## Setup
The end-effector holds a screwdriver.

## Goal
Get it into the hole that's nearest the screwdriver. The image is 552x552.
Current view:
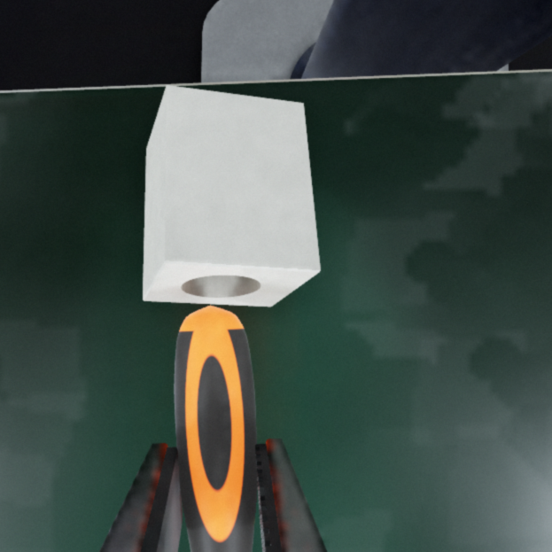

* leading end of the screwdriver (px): (210, 305)
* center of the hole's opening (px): (221, 287)
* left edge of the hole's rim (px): (180, 288)
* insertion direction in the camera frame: [-0.02, -0.92, 0.40]
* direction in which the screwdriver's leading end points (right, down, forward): [-0.04, -0.98, 0.20]
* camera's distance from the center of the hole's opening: 17.4 cm
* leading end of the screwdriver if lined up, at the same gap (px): (221, 307)
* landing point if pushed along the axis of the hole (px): (209, 284)
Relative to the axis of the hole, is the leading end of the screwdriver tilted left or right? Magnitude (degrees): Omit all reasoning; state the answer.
1° left
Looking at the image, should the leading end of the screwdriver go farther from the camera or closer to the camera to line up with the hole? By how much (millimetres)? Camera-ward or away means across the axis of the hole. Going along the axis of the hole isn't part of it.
2.8 mm farther
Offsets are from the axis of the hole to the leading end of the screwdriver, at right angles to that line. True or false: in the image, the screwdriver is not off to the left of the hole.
False
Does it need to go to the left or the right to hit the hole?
right
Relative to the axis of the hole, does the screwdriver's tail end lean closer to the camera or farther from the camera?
farther
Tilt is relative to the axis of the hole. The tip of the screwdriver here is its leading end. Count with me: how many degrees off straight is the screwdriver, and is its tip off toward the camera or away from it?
12 degrees, toward the camera.
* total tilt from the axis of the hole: 12°
